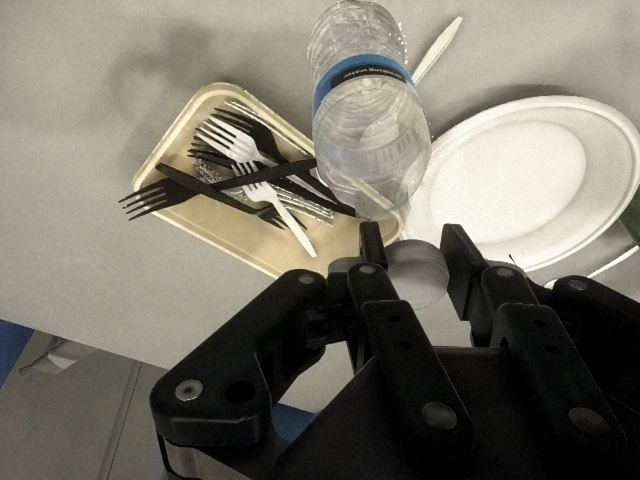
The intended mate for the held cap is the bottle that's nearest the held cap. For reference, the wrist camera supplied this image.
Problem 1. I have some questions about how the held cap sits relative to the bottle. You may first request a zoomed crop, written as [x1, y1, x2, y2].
[300, 150, 470, 320]
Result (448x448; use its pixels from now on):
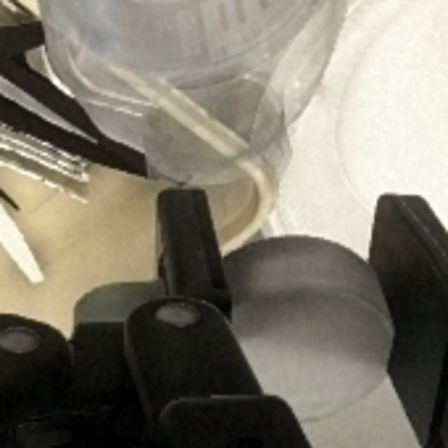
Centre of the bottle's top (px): (218, 166)
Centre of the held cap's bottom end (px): (282, 305)
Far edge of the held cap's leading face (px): (294, 369)
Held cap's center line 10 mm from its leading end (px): (292, 352)
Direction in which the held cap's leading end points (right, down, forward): [0.01, -0.64, 0.77]
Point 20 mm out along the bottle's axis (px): (234, 252)
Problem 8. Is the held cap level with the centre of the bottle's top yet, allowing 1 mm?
No
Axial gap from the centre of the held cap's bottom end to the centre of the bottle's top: 26.8 mm
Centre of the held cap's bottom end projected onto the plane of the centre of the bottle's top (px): (257, 186)
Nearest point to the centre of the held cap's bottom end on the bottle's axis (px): (239, 285)
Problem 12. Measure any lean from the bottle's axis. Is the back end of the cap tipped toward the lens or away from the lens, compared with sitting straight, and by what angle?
Toward the lens, 5.8°
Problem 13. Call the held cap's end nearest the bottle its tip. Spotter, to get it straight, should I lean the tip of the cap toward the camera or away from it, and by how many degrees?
Toward the camera, 5.8°
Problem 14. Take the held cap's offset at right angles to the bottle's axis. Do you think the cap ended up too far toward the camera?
No
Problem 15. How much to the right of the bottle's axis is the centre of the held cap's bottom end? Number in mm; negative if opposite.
5.7
